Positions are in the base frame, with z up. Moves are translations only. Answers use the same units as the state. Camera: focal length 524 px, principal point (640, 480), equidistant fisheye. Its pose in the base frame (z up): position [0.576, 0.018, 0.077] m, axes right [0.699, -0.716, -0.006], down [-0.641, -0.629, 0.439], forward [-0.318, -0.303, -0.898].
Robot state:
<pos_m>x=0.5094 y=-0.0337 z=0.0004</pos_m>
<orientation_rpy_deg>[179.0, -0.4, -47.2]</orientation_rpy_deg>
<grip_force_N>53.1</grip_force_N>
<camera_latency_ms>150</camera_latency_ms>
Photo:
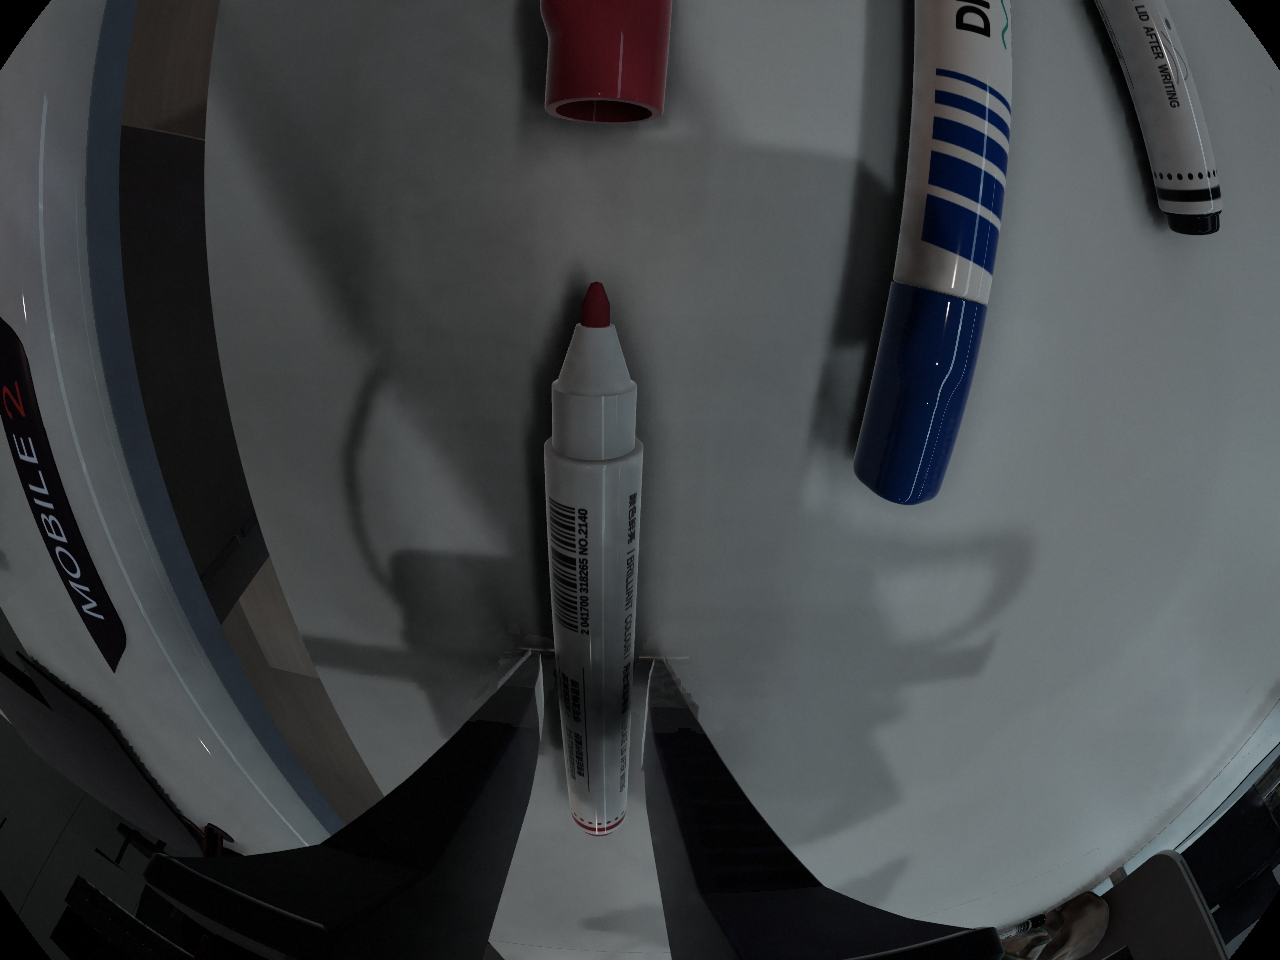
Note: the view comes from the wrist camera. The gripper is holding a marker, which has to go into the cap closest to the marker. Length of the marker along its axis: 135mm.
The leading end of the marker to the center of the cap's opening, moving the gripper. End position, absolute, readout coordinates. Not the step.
x=0.5267 y=-0.0186 z=0.0022
